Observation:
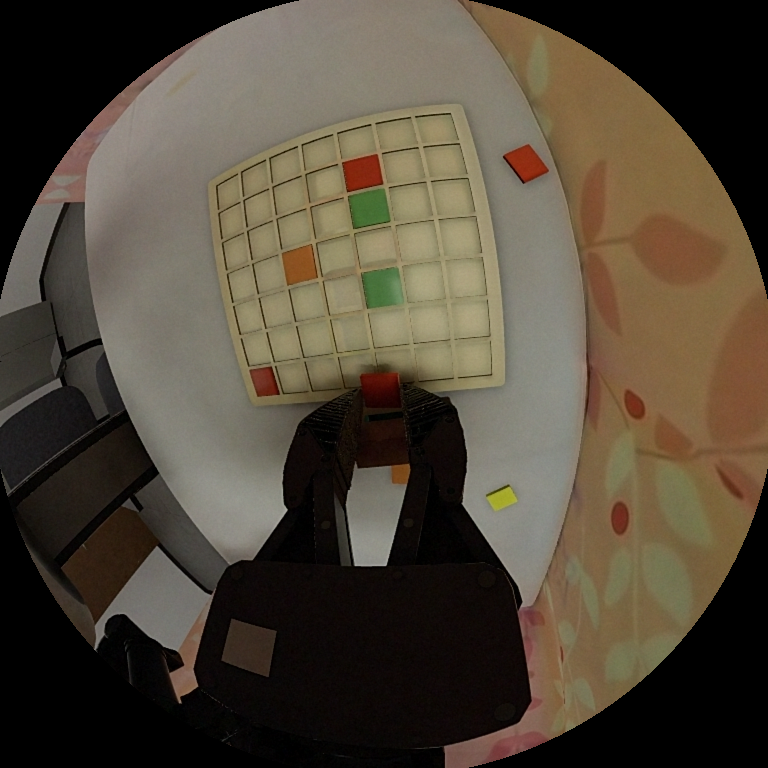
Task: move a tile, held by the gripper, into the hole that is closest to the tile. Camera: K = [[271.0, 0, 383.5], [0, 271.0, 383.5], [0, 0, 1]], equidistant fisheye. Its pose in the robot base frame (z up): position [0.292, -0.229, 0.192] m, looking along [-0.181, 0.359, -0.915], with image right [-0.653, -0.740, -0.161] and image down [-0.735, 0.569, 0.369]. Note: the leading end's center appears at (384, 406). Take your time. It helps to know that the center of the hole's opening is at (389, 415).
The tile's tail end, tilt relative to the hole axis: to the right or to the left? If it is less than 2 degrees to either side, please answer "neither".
neither
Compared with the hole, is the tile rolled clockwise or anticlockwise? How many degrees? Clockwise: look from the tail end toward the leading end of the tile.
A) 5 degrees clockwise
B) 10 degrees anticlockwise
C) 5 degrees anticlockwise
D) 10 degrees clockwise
D
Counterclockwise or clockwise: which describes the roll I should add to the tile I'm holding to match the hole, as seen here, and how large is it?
Counterclockwise, 10°.
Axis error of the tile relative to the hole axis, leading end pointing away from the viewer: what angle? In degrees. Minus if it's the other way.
10
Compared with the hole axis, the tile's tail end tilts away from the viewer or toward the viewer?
Toward
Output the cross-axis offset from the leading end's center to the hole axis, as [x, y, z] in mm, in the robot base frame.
[-1.4, -2.2, 0.2]
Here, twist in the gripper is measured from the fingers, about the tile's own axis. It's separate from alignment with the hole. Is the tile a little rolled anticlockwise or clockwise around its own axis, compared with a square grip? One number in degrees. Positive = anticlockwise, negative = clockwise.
-10
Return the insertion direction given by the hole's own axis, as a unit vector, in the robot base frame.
[-0.84, 0.54, 0.00]
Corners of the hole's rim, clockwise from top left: (368, 415), (410, 410), (411, 416), (367, 421)
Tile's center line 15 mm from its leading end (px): (381, 387)
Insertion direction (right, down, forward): [0.15, 0.93, 0.35]
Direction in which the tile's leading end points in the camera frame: [0.14, 0.85, 0.51]
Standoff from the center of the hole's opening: 7.8 mm
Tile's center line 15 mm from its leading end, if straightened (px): (380, 386)
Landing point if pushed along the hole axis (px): (385, 416)
